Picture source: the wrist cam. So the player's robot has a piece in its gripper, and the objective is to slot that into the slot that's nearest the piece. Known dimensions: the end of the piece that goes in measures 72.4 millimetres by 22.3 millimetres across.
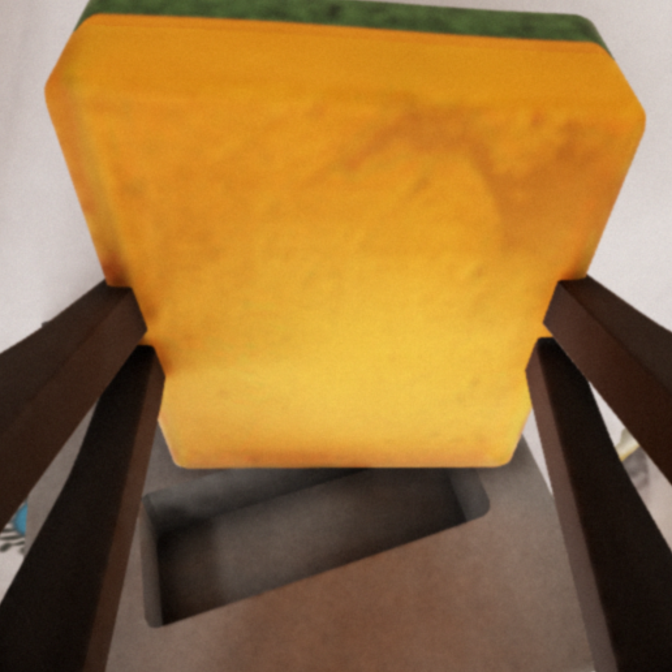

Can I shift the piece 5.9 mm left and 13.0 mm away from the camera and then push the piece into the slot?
Not yet. That move goes the wrong way. Roll the piece 15 deg counterclockwise, as seen from its tail end. Shift the piece 5.9 mm left and 13.0 mm toward the camera. Then guide it straight in.

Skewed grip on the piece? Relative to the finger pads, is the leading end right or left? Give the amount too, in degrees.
left, 1 deg
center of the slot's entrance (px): (315, 504)
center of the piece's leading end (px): (342, 420)
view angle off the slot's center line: 19 deg
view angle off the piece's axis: 24 deg
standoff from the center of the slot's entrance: 12.4 mm
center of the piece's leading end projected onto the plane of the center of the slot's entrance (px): (341, 444)
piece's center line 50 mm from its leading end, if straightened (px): (347, 288)
